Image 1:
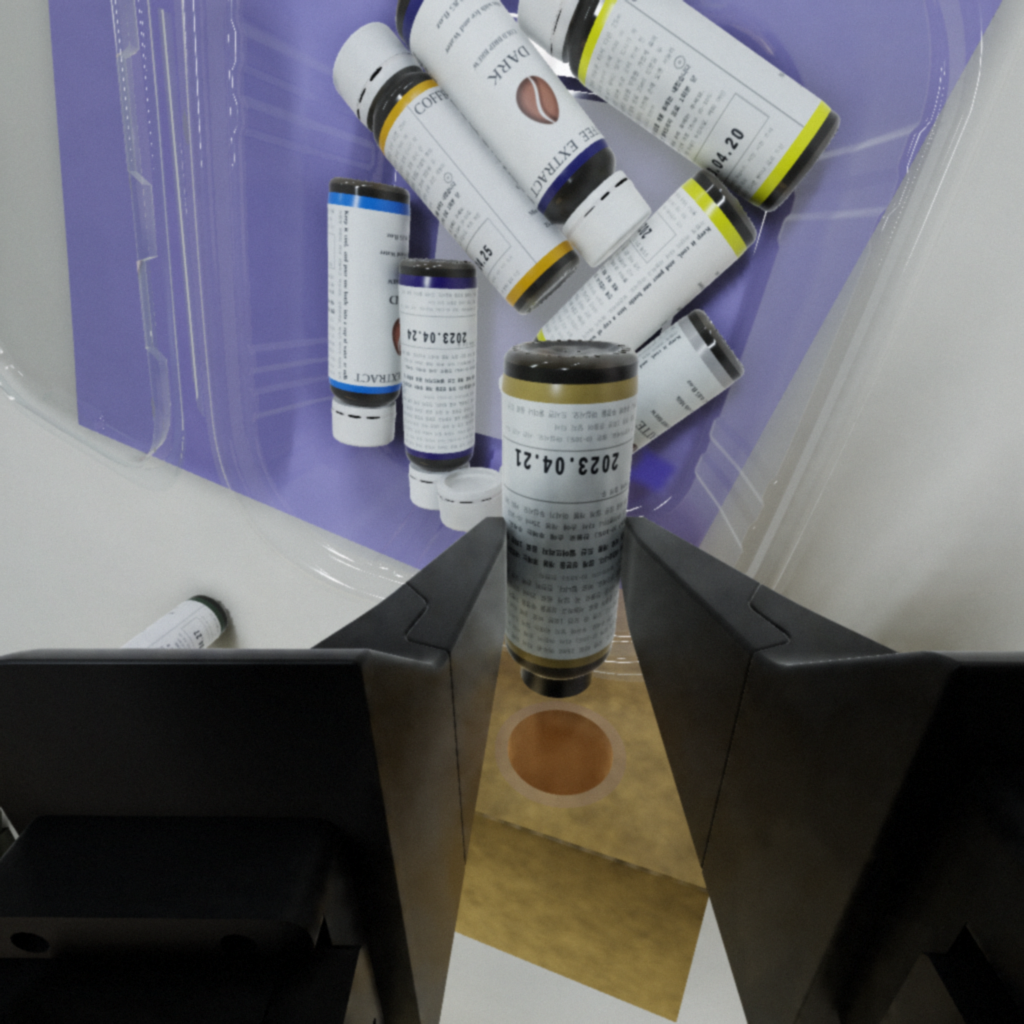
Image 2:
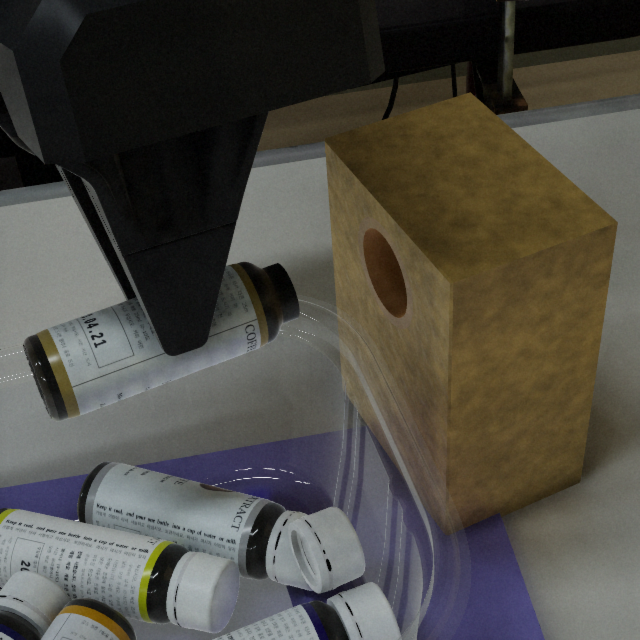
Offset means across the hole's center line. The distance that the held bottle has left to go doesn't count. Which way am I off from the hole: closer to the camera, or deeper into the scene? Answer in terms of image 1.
Closer to the camera.

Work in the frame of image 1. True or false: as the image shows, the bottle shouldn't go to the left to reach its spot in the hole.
True

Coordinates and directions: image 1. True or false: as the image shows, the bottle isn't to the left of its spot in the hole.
False
